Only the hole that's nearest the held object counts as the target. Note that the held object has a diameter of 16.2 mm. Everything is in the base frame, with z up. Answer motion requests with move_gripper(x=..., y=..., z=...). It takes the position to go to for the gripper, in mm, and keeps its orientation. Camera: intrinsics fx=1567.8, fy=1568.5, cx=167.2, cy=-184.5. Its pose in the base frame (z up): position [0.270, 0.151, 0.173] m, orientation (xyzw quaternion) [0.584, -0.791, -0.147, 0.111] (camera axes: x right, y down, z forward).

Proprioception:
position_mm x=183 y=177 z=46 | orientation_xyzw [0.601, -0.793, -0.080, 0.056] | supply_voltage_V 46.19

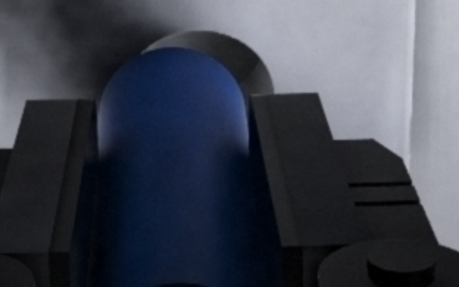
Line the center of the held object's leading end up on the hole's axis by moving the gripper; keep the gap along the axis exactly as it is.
move_gripper(x=182, y=174, z=46)
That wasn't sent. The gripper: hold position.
move_gripper(x=183, y=177, z=46)
